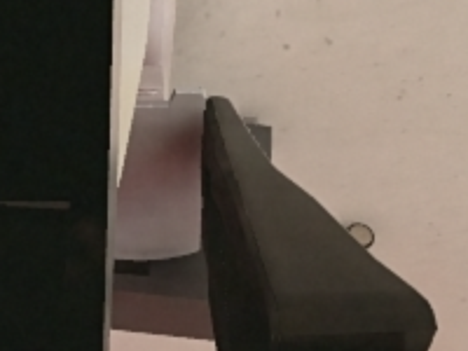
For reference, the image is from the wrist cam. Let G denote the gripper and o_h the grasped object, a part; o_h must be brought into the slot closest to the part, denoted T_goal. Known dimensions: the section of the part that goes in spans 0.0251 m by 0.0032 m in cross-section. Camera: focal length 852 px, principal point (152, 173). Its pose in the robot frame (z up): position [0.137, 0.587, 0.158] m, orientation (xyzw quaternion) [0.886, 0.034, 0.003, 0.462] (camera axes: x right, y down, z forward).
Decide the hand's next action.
Swing the part's rear end 5° to the right, pivoting on its leading end. Twist it 8° clockwise, as seen from its rear end. Shift the part 13 mm to the left and 2 mm nearer to the camera. Then slide it straight in.
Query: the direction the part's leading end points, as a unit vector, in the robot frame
[0.09, -1.00, 0.03]
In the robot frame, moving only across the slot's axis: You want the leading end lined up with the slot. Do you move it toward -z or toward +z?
+z
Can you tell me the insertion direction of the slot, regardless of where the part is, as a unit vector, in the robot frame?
[0.00, -1.00, 0.00]
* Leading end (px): (149, 255)
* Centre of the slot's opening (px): (96, 261)
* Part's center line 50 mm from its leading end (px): (143, 129)
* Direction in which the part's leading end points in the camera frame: [0.02, 0.60, 0.80]
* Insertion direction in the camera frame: [-0.06, 0.57, 0.82]
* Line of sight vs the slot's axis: 29°
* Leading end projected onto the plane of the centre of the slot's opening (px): (149, 258)
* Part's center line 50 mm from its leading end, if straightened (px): (164, 135)
